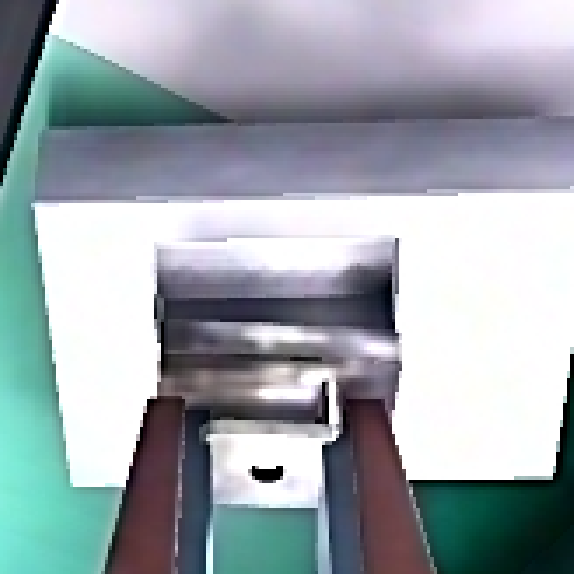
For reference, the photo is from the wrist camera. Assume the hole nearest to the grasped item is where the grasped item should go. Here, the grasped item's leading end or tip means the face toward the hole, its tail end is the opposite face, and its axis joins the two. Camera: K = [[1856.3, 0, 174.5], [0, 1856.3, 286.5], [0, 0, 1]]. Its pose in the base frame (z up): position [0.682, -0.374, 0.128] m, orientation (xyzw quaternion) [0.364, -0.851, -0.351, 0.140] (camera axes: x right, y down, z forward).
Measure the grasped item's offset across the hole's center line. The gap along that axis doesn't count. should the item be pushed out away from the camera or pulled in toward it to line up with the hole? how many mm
pulled in toward the camera, 2.1 mm

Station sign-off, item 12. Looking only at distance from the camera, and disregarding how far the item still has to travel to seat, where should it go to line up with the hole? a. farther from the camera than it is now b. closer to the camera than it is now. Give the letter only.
b

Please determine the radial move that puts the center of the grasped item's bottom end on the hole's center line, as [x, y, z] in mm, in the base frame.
[1.5, -1.5, 0.0]

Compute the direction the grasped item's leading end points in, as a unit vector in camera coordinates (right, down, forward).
[0.03, -0.71, 0.70]

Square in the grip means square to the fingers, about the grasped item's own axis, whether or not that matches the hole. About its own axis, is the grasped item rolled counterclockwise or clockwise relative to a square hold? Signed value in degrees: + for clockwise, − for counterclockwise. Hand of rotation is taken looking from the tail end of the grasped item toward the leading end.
4

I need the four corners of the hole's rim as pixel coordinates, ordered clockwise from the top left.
(148, 241), (401, 235), (396, 341), (156, 346)

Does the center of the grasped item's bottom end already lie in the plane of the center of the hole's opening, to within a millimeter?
no

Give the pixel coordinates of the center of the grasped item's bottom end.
(276, 370)

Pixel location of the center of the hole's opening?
(275, 293)

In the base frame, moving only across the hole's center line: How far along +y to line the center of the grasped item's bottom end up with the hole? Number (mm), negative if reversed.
-1.5

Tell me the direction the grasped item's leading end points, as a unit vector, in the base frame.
[0.01, -0.02, -1.00]

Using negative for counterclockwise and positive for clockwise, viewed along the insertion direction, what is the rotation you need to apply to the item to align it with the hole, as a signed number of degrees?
-5°

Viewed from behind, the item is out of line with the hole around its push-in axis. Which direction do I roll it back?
Counterclockwise

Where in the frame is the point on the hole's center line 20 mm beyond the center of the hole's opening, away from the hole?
(279, 421)

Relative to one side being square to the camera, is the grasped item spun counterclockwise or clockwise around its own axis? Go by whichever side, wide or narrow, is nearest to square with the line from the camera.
clockwise

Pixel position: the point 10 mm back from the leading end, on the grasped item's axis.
(277, 438)

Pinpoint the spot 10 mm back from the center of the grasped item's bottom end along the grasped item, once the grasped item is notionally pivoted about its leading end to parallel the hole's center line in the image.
(278, 437)

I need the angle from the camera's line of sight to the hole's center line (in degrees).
45°

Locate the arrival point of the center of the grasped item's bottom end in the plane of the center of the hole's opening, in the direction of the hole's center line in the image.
(274, 306)
